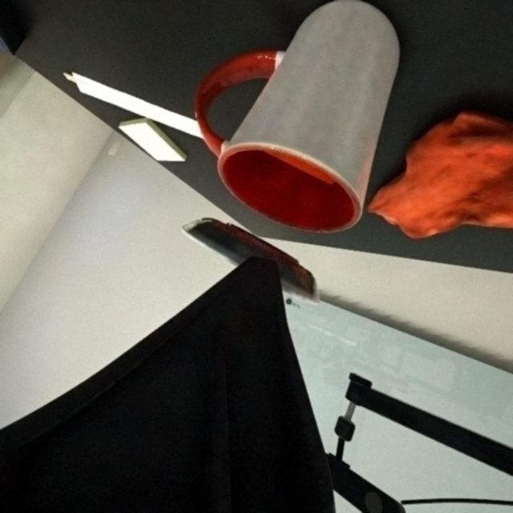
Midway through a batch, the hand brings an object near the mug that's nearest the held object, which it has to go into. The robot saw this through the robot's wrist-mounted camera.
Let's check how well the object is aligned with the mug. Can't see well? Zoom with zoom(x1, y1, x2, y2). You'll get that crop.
zoom(110, 40, 410, 340)
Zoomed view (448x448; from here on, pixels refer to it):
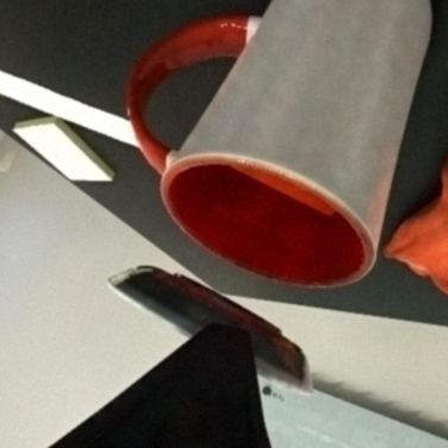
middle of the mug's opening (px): (260, 237)
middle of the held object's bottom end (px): (229, 302)
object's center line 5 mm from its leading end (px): (222, 313)
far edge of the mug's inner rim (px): (246, 269)
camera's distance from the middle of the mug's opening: 15.5 cm
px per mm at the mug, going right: 2.4
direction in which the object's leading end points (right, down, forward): [0.48, -0.87, -0.02]
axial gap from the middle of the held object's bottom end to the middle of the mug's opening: 32 mm
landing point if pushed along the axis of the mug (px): (258, 231)
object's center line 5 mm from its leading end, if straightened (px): (224, 313)

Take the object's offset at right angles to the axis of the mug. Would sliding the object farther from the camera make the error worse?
No

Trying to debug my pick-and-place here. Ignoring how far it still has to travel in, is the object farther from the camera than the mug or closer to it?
Closer

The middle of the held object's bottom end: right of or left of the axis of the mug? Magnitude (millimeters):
left, 1 mm

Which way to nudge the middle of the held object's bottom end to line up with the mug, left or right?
right

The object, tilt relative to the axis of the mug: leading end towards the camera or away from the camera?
towards

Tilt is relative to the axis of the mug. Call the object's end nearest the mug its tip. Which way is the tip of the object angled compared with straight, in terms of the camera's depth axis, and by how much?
Toward the camera, 11.7°
